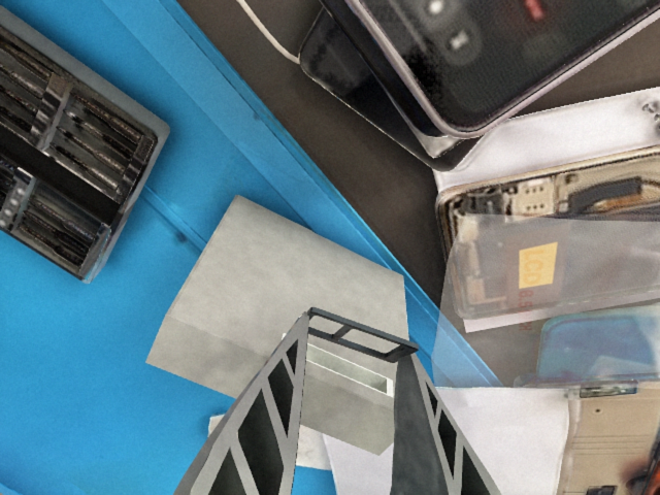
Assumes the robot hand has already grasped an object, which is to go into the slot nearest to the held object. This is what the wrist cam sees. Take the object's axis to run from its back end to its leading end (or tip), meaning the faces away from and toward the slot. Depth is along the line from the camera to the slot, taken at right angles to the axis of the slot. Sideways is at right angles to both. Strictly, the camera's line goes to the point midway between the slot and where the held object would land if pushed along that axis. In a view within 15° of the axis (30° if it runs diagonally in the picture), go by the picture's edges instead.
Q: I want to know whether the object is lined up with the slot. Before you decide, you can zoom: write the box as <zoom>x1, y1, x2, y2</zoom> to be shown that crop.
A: <zoom>120, 195, 420, 495</zoom>
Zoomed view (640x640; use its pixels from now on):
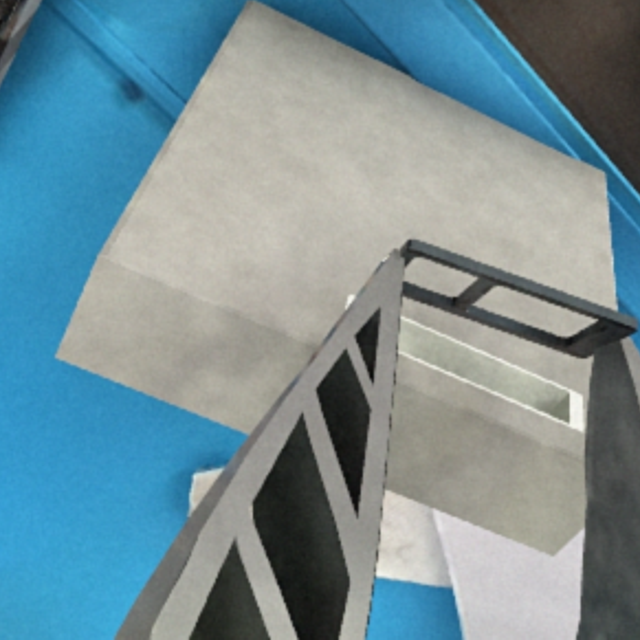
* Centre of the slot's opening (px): (467, 363)
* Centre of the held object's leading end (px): (481, 320)
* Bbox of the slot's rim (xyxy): [356, 301, 570, 424]
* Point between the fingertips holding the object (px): (504, 298)
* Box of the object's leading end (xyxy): [372, 278, 584, 360]
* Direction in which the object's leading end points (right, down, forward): [-0.38, 0.47, 0.80]
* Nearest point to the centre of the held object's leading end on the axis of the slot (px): (528, 286)
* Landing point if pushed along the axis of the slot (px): (419, 400)

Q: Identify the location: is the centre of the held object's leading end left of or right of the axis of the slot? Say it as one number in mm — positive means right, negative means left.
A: -2.1

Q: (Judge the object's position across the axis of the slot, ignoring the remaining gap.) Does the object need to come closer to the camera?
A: No.

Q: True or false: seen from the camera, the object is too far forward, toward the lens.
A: True

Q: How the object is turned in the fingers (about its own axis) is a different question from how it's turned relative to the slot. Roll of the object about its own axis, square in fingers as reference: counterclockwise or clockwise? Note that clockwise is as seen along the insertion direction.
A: Clockwise

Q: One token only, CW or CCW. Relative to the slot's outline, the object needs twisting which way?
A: CW

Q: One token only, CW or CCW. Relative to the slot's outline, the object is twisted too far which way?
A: CCW

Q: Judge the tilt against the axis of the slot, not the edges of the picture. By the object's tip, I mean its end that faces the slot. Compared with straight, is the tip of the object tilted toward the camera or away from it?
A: The tip is tilted 21° away from the camera.
